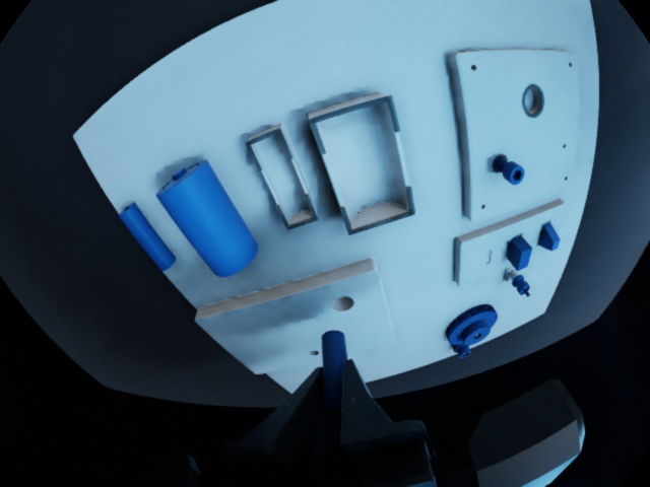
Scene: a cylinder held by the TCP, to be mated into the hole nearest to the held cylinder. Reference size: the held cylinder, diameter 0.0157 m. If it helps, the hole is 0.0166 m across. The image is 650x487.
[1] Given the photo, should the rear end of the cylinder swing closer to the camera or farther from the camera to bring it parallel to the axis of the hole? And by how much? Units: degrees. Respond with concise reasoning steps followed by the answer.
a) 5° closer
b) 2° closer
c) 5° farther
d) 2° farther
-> If it were straight, the cylinder would be seen about 57° from end-on
It's seen about 52° from end-on
Its rear end leans 57 - 52 = 5° closer to the camera, so its leading end points farther from the camera
So: c
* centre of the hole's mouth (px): (342, 304)
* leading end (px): (333, 336)
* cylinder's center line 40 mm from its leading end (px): (337, 389)
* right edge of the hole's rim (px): (354, 302)
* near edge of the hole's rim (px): (341, 296)
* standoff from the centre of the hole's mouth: 26.3 mm
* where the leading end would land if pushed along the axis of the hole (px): (329, 307)
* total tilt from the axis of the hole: 5°
